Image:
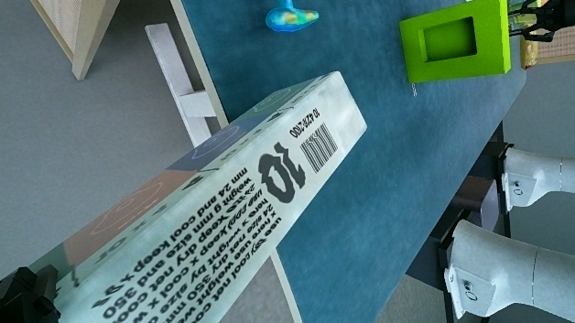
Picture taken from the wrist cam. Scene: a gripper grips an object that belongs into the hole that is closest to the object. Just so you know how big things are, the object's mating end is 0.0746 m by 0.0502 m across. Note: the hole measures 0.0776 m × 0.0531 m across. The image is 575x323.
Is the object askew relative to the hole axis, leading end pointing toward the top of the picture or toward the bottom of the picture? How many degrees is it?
12 deg up

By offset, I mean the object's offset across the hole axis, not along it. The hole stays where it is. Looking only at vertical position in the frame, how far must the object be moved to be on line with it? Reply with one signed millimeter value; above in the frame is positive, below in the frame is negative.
+4.1 mm

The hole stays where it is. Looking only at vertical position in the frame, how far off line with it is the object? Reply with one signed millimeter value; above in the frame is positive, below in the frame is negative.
-4.1 mm

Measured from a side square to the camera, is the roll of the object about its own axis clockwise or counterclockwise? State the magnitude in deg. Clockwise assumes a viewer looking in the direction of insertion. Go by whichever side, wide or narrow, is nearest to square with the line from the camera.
22 deg clockwise

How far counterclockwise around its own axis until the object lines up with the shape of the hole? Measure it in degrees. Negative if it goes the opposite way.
-6

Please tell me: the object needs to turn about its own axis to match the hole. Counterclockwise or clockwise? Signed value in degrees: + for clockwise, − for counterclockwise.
6

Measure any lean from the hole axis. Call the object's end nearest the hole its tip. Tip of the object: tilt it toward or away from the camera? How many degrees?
Toward, 3°

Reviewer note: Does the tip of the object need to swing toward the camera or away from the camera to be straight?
The tip needs to swing 3° toward the camera.

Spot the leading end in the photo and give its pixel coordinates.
(319, 107)

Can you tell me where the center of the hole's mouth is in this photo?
(445, 41)

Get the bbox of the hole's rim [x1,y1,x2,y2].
[417, 15, 477, 63]

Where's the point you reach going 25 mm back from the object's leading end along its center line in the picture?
(301, 123)

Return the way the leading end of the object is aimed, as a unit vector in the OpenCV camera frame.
[0.55, -0.54, 0.64]

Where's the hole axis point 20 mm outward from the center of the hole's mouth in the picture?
(440, 43)

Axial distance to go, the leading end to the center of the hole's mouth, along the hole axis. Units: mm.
Hard to tell at this size: probably 262 to 309 mm. A closer look would help.

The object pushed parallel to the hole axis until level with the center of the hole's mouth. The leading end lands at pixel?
(447, 43)

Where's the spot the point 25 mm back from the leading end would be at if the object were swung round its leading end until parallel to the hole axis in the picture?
(297, 118)
